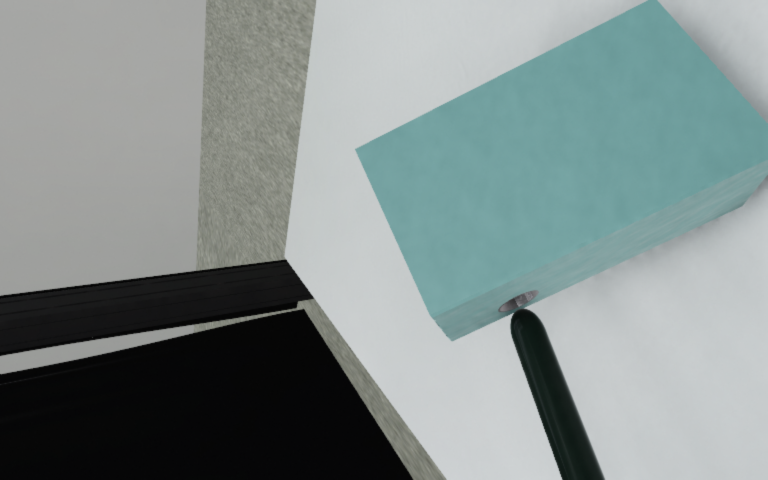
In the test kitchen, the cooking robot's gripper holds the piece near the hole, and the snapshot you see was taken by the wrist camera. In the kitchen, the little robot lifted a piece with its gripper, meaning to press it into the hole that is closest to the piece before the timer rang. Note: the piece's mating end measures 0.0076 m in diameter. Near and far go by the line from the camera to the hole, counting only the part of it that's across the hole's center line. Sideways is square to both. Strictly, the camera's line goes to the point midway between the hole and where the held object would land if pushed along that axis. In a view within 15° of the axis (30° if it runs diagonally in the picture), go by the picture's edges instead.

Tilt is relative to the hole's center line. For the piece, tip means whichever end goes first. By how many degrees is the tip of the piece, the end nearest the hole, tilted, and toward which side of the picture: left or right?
7° to the right

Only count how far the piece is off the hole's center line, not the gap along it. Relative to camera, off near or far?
Far

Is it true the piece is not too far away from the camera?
No

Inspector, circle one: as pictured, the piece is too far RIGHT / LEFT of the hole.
Left

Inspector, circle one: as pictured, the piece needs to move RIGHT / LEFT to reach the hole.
Right

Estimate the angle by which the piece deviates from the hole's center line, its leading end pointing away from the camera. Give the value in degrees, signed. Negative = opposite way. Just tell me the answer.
12

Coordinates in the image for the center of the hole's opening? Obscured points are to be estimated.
(518, 301)

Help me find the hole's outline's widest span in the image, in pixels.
40 px

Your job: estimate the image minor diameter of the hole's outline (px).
10 px

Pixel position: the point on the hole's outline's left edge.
(500, 310)

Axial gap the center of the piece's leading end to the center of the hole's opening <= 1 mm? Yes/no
yes

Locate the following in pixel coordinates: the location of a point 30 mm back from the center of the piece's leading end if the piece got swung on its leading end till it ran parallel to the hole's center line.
(588, 439)

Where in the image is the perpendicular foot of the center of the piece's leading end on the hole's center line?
(519, 304)

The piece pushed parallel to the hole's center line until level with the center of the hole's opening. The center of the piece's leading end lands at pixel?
(518, 307)

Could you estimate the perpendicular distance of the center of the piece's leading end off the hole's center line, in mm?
5 mm
